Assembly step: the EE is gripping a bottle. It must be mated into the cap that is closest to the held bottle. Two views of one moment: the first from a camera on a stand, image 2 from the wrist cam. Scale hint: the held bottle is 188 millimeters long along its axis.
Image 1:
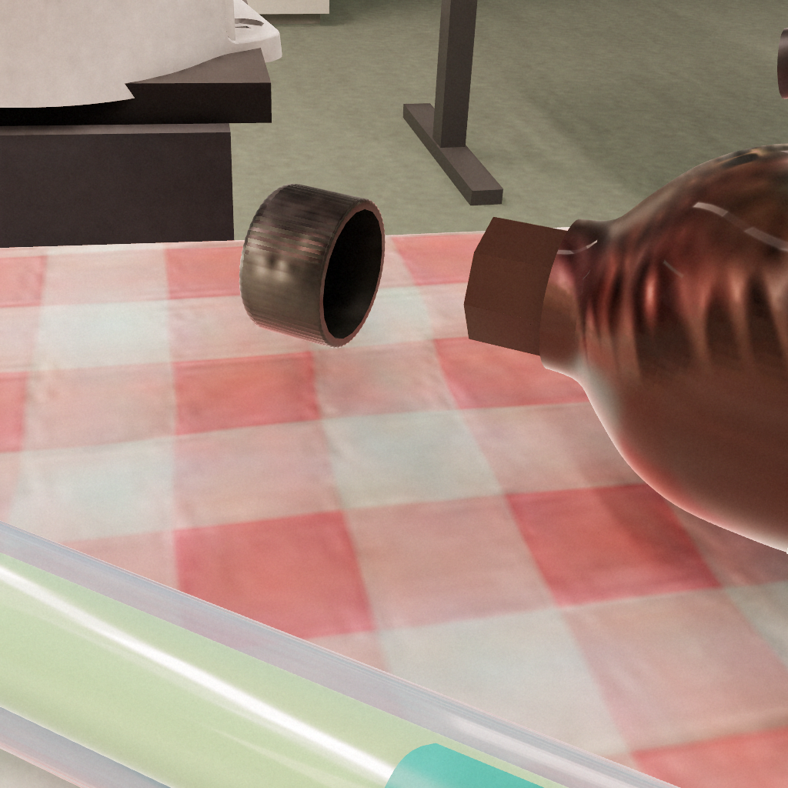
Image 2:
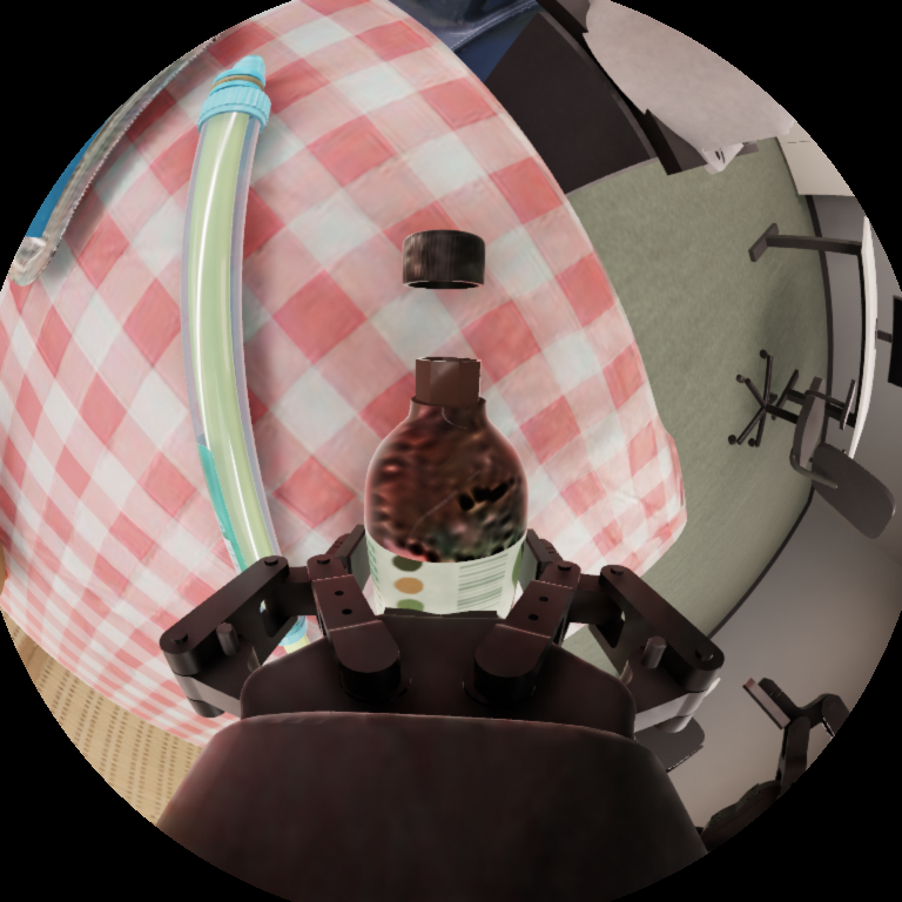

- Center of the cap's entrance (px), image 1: (353, 274)
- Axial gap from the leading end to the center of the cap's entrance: 26.1 mm
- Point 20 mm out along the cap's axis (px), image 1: (452, 298)
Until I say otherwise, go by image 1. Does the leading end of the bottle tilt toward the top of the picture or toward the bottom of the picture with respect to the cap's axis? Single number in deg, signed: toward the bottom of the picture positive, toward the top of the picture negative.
1
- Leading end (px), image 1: (488, 278)
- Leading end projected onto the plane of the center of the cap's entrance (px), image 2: (450, 283)
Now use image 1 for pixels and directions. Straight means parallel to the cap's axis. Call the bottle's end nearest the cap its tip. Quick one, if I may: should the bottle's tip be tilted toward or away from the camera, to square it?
Toward
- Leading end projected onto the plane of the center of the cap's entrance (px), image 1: (357, 248)
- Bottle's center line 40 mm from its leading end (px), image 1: (714, 325)
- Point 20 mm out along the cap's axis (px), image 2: (442, 340)
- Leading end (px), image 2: (449, 358)
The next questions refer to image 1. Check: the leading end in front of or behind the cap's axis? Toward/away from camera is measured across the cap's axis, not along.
In front
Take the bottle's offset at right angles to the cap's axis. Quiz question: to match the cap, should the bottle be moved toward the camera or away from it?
Away from it
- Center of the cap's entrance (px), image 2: (443, 285)
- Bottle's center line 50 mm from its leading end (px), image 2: (446, 490)
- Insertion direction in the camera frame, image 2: [0.02, -0.93, -0.38]
